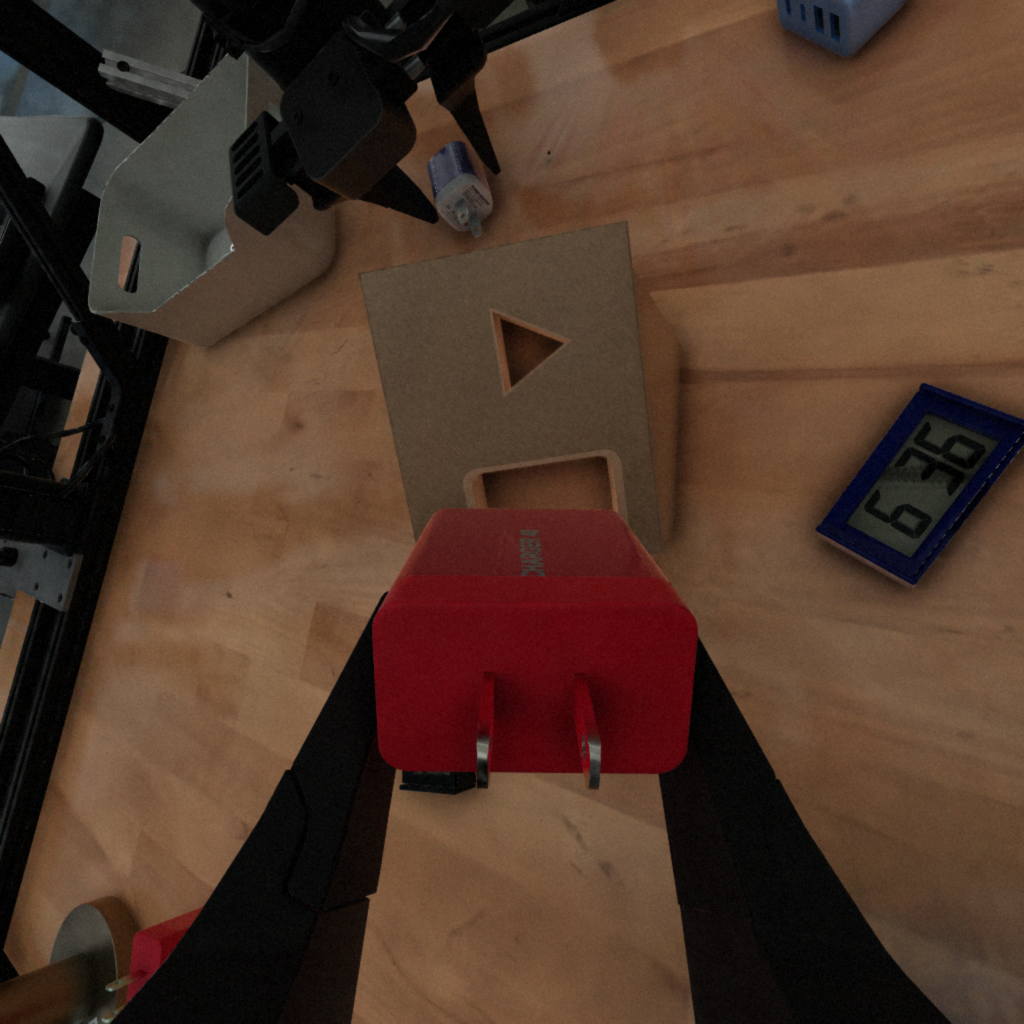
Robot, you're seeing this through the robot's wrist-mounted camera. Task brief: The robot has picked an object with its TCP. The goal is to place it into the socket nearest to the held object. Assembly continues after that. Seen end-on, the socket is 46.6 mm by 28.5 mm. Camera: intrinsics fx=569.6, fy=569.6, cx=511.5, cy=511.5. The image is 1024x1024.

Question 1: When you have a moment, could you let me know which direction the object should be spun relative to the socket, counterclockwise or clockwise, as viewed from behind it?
Counterclockwise

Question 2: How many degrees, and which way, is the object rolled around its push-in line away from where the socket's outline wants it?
9.9° clockwise.

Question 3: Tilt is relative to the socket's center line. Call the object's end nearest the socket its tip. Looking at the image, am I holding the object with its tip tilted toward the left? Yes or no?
Yes

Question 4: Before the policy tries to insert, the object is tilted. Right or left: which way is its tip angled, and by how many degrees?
Left, 4.1 degrees

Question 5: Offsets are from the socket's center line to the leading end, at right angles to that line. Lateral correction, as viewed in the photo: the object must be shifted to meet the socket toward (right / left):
Right

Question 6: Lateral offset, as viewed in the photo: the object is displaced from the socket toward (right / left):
Left
